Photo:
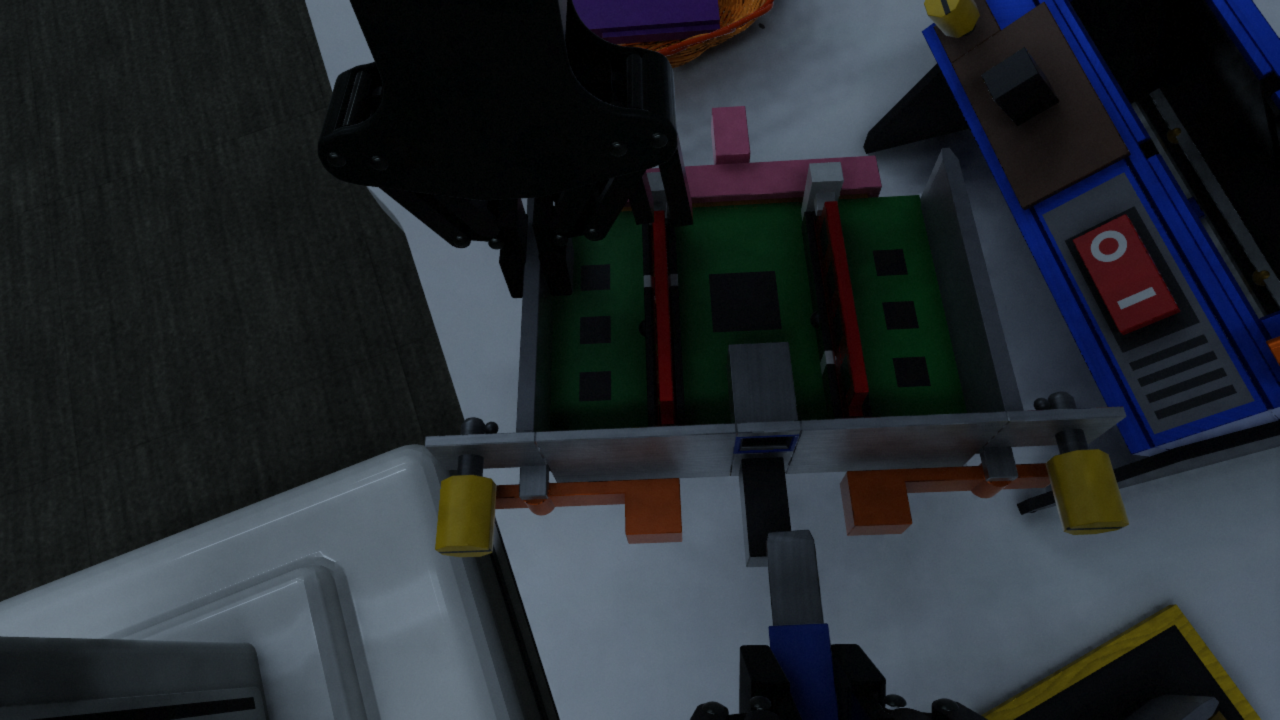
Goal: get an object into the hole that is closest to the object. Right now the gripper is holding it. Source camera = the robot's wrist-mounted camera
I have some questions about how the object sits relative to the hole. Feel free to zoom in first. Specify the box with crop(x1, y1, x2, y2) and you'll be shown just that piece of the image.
crop(540, 290, 970, 720)
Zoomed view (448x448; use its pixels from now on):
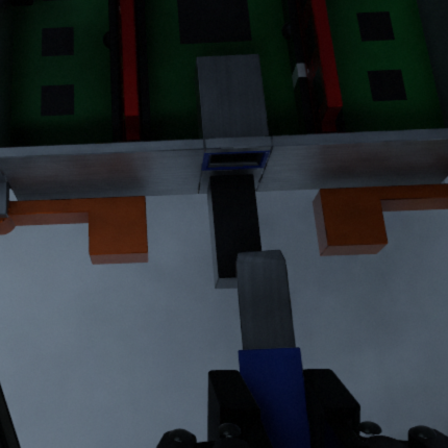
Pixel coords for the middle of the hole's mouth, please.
(235, 161)
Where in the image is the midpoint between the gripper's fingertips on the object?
(269, 406)
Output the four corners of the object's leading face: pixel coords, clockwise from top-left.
(236, 251), (282, 248), (283, 256), (239, 259)
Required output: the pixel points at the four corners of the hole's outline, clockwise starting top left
(211, 155), (262, 153), (258, 166), (209, 168)
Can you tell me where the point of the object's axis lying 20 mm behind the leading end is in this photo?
(268, 338)
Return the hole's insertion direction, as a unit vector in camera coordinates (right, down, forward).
[-0.02, -0.90, 0.44]
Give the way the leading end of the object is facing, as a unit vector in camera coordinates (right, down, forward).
[-0.01, -0.90, 0.45]
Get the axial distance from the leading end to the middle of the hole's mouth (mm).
25
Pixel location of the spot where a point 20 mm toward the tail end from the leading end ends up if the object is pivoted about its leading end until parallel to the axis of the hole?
(268, 338)
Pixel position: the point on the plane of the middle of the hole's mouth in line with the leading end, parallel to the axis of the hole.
(250, 157)
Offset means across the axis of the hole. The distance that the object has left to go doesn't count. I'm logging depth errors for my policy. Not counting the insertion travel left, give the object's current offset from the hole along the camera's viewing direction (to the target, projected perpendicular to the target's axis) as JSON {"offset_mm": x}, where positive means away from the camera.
{"offset_mm": -2}
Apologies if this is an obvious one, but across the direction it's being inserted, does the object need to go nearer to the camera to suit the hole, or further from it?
further
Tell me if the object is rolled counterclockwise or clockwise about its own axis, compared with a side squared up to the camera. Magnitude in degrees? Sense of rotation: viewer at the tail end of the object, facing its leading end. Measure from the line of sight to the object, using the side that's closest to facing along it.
2° counterclockwise
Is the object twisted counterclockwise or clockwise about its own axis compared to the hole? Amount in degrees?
10° counterclockwise
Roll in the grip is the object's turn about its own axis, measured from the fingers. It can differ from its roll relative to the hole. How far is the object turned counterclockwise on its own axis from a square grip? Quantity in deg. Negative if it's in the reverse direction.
15
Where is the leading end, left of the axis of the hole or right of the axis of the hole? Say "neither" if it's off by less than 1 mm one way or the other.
Right
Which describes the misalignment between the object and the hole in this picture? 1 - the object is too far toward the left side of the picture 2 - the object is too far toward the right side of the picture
2
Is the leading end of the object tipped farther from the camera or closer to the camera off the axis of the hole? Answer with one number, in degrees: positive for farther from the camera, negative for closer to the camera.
1
